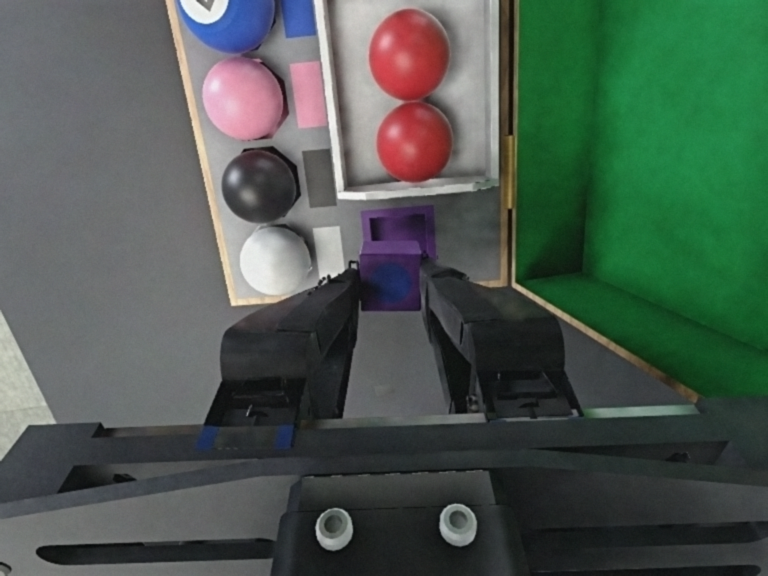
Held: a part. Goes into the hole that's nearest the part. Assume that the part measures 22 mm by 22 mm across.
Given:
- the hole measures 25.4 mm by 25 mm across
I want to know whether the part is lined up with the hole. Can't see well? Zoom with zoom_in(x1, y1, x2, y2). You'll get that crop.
zoom_in(320, 190, 460, 330)
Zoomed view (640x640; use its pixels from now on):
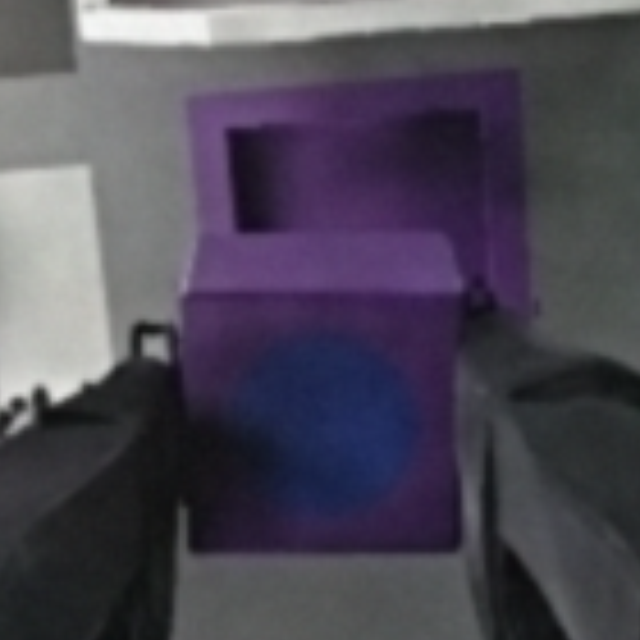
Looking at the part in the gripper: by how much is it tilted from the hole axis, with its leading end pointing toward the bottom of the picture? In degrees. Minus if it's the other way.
1
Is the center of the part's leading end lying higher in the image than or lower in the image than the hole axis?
lower
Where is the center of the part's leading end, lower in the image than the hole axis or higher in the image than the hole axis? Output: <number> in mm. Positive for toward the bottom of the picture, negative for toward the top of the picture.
5
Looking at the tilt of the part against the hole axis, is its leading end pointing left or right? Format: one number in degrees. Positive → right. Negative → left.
-1
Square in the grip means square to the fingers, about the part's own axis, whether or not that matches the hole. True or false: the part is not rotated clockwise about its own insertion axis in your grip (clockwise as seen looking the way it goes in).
False
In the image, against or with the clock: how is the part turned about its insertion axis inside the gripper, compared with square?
with the clock
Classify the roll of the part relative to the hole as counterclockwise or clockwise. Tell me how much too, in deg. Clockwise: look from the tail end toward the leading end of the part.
3 degrees clockwise
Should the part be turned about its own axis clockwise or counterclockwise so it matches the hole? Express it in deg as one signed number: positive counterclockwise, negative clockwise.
3
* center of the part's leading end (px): (321, 352)
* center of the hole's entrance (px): (363, 245)
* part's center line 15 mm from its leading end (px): (322, 401)
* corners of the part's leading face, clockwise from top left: (194, 232), (447, 229), (444, 468), (201, 470)
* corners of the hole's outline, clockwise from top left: (224, 126), (488, 110), (497, 359), (244, 374)
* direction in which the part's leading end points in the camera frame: [0.01, -0.31, 0.95]
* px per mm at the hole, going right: 10.2
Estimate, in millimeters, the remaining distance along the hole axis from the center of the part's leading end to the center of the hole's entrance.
Can't tell exactly when looking along the axis: probably 7 to 28 mm. A look from the side would settle it.
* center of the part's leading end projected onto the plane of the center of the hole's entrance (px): (324, 290)
